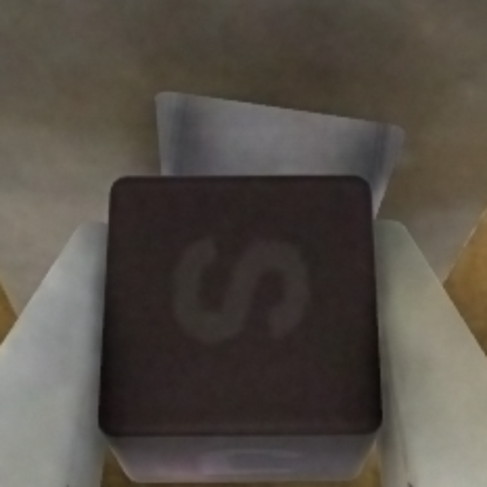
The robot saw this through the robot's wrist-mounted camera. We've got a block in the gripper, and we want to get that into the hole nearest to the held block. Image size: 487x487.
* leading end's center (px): [242, 220]
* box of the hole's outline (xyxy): [154, 89, 408, 225]
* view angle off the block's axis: 67 degrees
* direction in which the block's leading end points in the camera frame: [-0.01, -0.91, 0.40]
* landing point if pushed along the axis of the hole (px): [254, 145]
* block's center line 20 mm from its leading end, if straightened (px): [219, 365]

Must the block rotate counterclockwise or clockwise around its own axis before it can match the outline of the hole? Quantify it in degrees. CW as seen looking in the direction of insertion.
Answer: 3 degrees clockwise

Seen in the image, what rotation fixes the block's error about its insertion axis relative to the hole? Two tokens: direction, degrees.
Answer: clockwise 3

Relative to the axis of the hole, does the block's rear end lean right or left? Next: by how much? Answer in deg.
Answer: 8 degrees right

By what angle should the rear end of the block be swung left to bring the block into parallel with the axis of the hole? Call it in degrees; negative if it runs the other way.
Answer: 8

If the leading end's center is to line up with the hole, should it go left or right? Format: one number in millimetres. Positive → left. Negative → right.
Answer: -3.0

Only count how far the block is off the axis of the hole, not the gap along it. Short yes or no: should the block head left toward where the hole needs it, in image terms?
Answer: No

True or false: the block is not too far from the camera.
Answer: True
